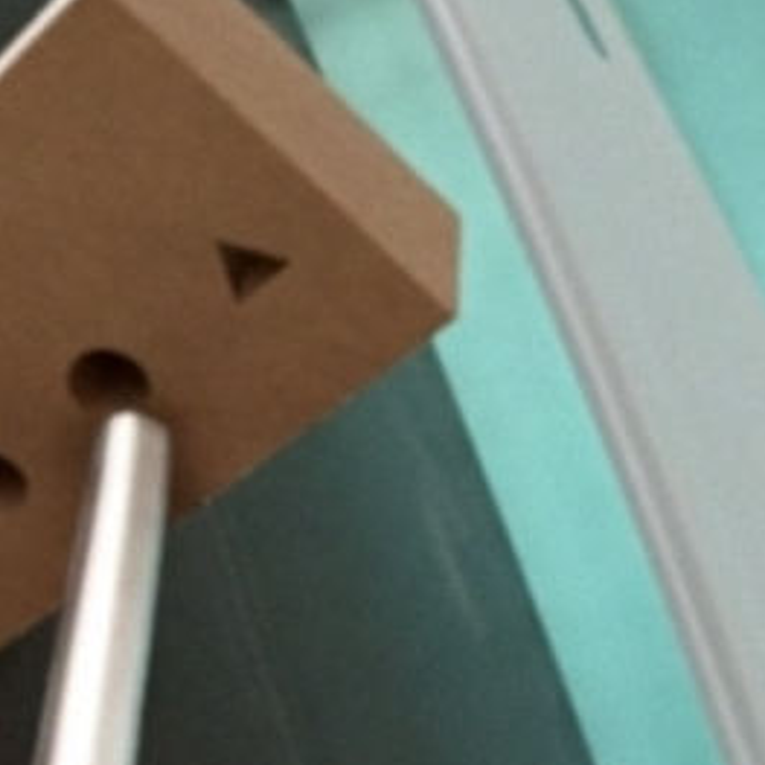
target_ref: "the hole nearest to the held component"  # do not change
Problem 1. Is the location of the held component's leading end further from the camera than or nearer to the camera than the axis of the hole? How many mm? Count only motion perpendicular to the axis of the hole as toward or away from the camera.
6.1 mm further
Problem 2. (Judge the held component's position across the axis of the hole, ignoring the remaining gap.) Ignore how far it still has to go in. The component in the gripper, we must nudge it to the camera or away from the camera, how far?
To the camera, 6.1 mm.
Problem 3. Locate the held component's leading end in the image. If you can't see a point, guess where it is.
(133,444)
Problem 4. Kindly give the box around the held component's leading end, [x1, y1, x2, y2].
[95, 414, 172, 472]
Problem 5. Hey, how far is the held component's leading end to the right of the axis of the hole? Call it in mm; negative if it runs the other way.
6.5
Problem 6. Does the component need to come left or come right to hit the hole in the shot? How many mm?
Left, 6.5 mm
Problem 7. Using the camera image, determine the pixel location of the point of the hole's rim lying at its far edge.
(97,416)
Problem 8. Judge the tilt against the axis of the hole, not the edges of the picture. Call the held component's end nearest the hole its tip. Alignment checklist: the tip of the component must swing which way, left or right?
right
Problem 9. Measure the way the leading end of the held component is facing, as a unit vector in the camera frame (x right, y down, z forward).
[0.06, -0.58, 0.81]
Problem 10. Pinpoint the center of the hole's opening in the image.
(108,384)
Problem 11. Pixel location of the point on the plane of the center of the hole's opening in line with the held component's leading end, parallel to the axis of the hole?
(138,430)
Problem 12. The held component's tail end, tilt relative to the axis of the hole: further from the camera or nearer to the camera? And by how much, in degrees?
0°
